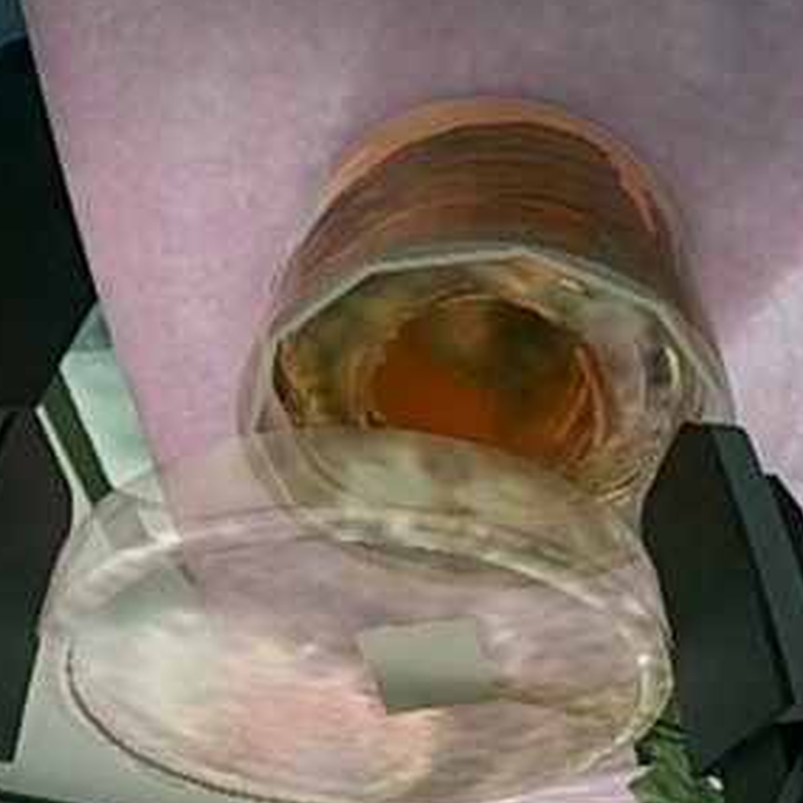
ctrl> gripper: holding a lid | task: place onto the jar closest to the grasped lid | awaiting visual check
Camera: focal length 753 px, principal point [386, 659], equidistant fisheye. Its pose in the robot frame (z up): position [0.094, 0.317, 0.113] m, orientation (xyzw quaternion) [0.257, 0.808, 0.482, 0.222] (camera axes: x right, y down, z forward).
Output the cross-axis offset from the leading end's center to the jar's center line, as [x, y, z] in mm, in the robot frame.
[-15.5, 7.8, 0.0]
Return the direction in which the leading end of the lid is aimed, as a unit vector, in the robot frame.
[0.12, -0.01, -0.99]
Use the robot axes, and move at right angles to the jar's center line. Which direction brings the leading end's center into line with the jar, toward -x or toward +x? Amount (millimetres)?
-x, 15.5 mm
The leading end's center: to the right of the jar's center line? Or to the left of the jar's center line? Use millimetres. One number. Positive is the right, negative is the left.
-16.9
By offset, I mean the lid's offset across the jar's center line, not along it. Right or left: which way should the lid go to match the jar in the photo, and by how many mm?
Right, 16.9 mm
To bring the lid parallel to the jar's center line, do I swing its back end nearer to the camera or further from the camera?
further
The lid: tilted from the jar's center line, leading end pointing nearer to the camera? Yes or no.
no
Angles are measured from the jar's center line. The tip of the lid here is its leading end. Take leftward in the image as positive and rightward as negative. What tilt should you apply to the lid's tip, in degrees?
-6°
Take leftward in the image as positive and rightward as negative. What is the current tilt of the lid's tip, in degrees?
6°
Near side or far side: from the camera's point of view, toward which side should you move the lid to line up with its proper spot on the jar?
Near side
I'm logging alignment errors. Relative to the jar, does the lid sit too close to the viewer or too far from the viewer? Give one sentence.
It sits too far from the viewer.
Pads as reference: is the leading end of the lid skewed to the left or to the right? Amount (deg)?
0°
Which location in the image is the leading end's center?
[355, 654]
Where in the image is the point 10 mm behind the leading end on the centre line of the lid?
[352, 716]
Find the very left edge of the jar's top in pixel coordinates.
[249, 430]
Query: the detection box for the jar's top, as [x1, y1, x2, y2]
[251, 248, 721, 578]
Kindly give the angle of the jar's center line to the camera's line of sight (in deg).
48°
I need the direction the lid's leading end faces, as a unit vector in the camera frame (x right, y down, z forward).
[0.01, -0.87, 0.50]
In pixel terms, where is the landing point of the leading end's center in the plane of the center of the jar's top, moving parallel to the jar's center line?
[384, 456]
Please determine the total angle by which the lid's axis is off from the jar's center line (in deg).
7°
